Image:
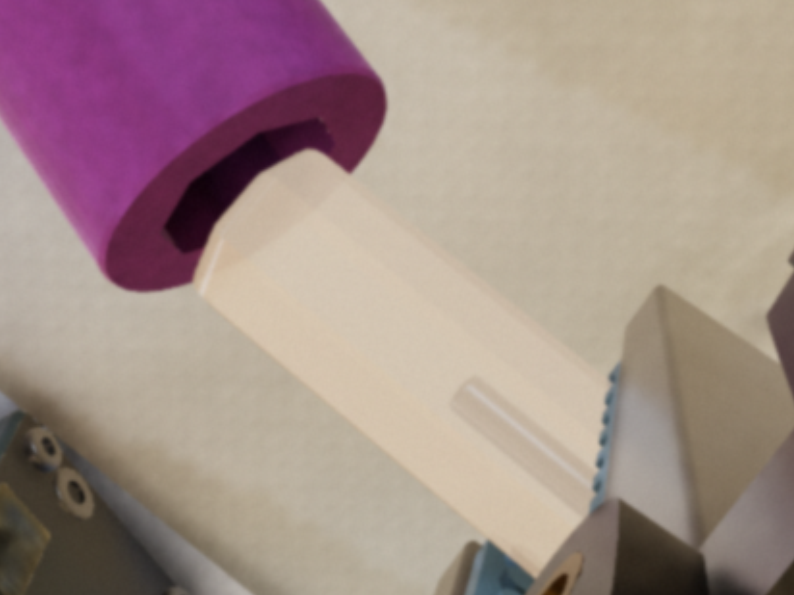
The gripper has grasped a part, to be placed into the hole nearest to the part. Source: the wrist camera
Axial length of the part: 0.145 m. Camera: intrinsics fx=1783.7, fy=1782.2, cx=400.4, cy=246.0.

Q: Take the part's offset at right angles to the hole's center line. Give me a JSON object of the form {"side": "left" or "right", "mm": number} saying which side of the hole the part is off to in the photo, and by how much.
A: {"side": "left", "mm": 1}
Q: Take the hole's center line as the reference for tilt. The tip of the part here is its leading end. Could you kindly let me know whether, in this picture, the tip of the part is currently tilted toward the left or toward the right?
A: The tip is tilted toward the left.
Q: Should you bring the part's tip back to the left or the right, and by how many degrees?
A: The right, 14.4°
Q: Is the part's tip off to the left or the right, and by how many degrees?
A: The left, 14.4°
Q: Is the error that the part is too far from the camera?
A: No
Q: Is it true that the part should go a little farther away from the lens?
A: Yes
